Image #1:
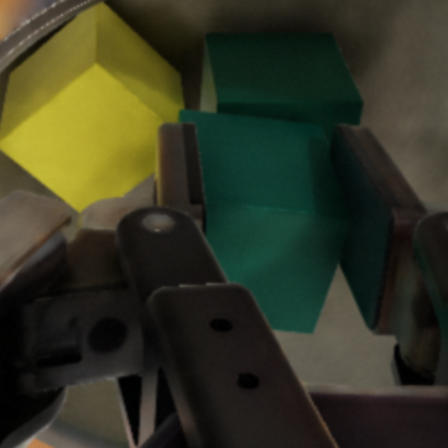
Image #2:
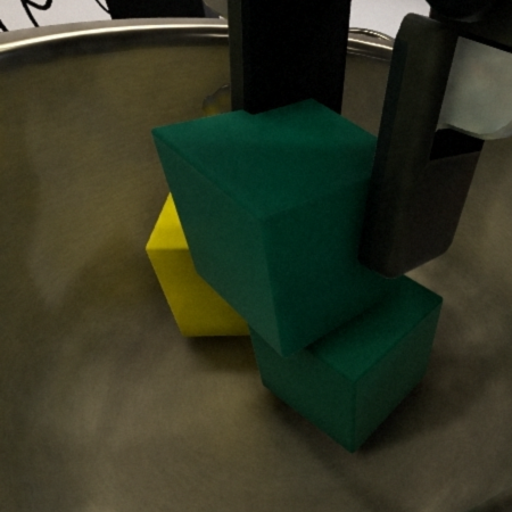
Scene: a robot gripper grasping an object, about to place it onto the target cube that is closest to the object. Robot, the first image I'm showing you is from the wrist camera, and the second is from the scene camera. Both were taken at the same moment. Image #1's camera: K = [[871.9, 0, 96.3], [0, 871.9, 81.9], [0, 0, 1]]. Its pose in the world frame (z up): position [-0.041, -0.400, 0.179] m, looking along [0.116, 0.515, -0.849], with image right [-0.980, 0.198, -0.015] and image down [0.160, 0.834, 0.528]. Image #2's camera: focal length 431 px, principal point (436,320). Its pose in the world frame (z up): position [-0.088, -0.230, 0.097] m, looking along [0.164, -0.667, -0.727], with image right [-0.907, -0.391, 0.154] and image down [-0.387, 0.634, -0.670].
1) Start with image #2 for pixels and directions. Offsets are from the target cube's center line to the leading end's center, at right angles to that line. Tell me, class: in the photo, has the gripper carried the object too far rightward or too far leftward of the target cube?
It has carried it too far leftward.
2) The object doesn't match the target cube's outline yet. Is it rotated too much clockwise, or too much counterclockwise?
It's rotated too much clockwise.
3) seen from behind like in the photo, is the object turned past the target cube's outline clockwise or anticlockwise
clockwise
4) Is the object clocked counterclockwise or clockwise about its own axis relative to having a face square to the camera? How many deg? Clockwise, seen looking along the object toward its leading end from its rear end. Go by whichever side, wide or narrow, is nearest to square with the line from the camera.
33 degrees counterclockwise
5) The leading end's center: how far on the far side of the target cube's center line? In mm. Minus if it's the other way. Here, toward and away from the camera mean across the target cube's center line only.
5
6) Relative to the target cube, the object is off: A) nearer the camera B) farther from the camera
B
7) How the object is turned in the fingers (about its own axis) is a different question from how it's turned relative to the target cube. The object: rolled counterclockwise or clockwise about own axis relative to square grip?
Clockwise
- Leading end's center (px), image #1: (236,173)
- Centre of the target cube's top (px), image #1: (283,160)
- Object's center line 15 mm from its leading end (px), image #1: (245,220)
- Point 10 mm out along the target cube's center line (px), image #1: (292,190)
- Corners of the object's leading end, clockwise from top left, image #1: (179,107), (322,123), (288,233), (155,219)
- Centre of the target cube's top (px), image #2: (348,299)
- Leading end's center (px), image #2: (302,281)
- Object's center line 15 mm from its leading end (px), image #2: (297,220)
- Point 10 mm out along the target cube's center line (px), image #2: (348,261)
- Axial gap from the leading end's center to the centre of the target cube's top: 1 mm
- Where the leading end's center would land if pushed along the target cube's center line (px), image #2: (303,283)
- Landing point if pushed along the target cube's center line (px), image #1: (235,171)
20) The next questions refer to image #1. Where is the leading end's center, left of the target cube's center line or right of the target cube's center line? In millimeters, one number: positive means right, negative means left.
-10
